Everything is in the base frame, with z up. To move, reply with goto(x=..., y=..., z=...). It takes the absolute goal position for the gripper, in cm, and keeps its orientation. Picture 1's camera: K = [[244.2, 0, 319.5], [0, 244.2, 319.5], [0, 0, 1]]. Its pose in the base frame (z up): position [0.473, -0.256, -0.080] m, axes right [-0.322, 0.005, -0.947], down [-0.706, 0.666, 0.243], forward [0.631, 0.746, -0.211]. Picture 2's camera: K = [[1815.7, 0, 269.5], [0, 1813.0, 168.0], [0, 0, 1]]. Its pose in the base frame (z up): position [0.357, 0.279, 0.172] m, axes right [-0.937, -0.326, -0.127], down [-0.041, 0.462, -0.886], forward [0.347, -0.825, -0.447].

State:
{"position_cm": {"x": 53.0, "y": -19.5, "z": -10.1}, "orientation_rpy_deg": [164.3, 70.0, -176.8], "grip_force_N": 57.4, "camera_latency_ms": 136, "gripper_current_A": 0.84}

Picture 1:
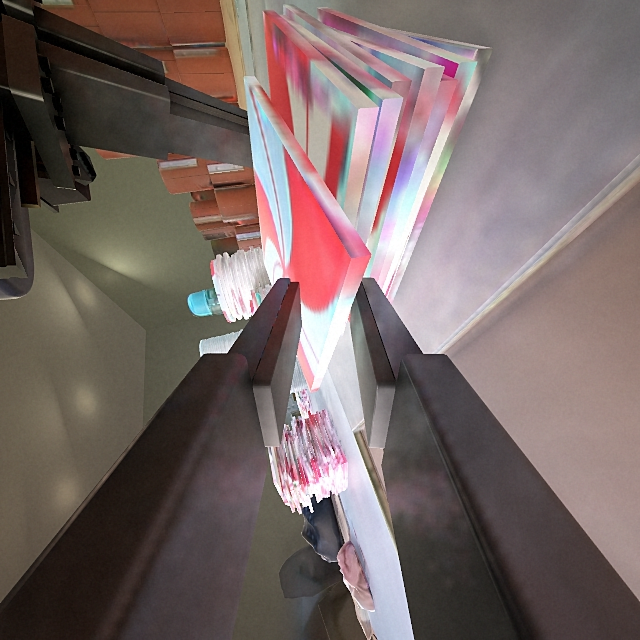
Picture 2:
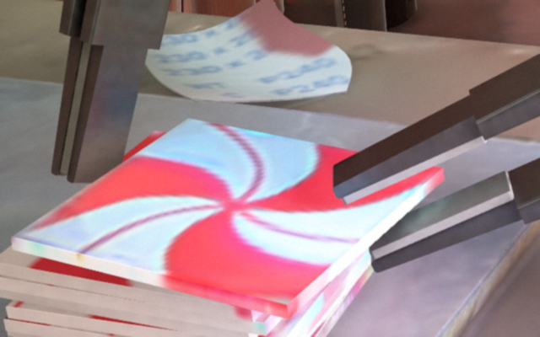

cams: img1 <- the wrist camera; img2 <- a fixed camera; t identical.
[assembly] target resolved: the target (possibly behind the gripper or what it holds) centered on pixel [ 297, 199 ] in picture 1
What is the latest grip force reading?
57.4 N
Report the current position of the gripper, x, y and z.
{"x": 53.0, "y": -19.5, "z": -10.1}
